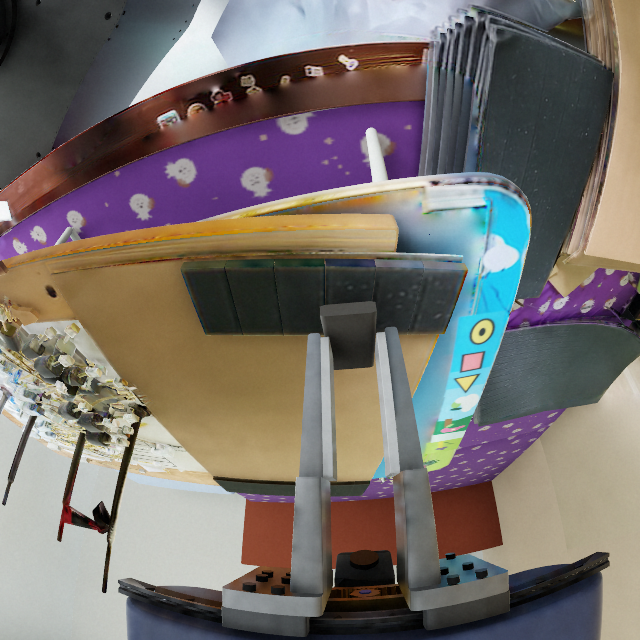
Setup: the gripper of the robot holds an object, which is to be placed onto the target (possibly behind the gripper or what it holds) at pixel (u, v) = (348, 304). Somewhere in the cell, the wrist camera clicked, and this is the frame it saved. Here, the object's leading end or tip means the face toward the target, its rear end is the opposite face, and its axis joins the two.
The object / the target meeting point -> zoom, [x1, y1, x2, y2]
[250, 240, 440, 430]
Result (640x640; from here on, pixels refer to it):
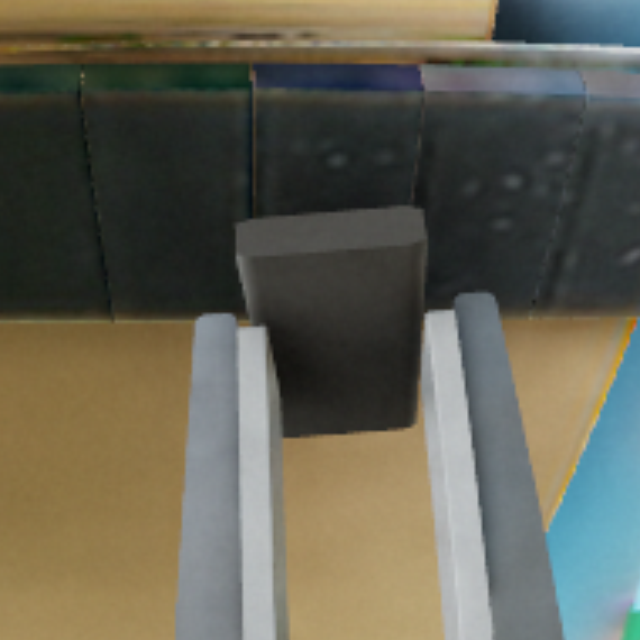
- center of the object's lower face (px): (337, 320)
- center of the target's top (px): (331, 216)
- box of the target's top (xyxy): [250, 85, 426, 323]
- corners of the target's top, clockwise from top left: (250, 85), (426, 86), (395, 321), (252, 323)
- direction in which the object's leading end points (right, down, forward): [-0.02, -0.83, 0.56]
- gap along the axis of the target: 0.0173 m
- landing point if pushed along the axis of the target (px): (328, 216)
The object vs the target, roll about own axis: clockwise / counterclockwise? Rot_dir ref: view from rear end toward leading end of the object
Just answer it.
counterclockwise
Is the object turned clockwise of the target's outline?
No.
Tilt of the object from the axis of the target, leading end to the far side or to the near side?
near side
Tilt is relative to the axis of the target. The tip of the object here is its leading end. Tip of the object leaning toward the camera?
Yes
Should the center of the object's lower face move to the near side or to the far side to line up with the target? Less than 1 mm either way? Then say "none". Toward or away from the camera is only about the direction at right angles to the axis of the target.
none
